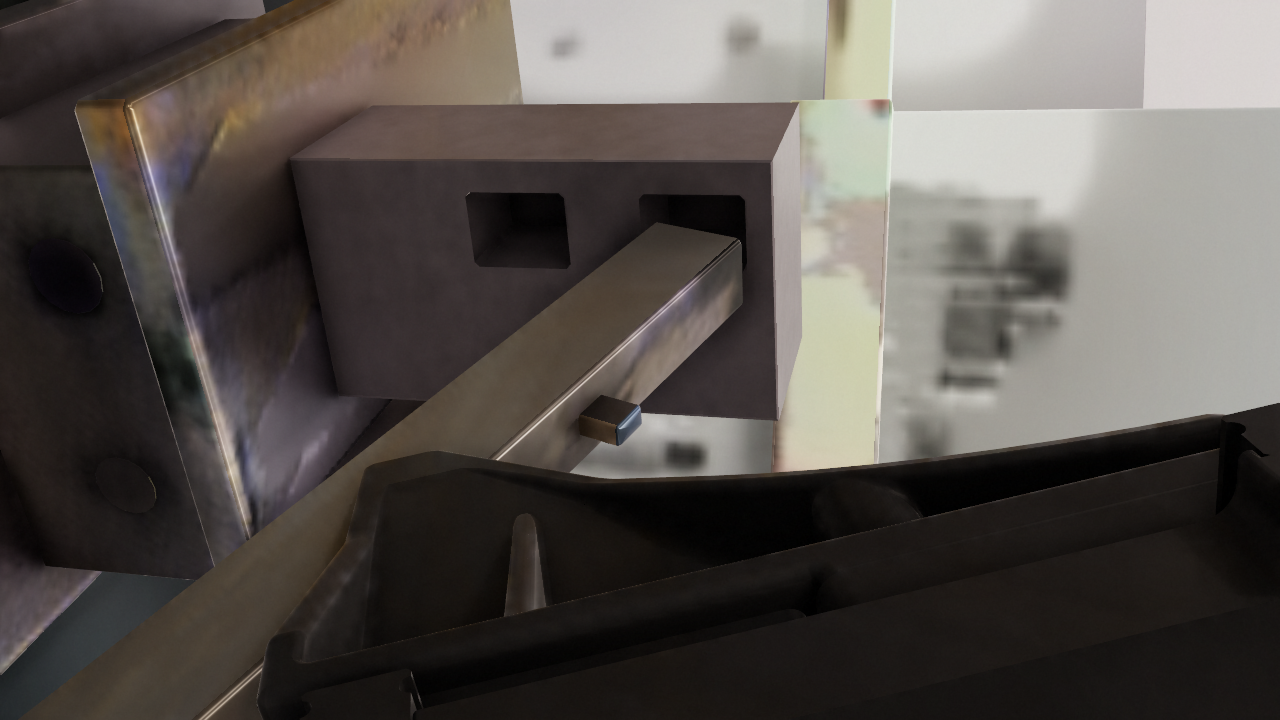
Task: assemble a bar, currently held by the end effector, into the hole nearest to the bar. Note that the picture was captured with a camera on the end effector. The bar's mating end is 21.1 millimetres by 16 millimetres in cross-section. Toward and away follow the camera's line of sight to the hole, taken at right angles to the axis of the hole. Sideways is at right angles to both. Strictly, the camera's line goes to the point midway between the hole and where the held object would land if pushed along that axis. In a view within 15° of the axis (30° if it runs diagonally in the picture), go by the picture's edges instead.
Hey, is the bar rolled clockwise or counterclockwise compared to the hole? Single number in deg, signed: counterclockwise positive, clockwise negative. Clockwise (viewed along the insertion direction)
-2
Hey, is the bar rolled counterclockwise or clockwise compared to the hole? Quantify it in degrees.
2° clockwise
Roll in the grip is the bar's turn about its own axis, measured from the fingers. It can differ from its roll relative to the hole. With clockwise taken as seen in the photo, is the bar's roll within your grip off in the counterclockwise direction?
No
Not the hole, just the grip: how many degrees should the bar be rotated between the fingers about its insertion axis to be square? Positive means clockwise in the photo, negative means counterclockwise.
-7°
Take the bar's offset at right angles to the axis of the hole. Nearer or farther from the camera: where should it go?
nearer
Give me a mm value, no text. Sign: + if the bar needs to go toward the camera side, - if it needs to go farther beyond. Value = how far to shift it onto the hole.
3
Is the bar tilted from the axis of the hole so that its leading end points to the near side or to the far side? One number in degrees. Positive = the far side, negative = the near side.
-12
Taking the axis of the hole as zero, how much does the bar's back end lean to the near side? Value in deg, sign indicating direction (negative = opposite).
-12
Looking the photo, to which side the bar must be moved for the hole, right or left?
Left
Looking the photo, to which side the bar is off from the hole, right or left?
Right
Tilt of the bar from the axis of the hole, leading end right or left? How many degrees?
13° right
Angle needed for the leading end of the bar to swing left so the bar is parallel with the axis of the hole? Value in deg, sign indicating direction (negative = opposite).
13
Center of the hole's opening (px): (693, 234)
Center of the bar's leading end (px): (699, 262)
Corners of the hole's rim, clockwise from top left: (638, 194), (744, 195), (747, 273), (644, 271)
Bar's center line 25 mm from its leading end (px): (639, 314)
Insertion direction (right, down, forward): [0.24, -0.45, 0.86]
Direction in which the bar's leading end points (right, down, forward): [0.51, -0.47, 0.72]
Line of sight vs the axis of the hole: 24°
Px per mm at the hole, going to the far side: 4.3
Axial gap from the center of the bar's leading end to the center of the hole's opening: 4 mm
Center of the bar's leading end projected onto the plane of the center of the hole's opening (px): (702, 256)
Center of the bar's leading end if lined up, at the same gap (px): (689, 240)
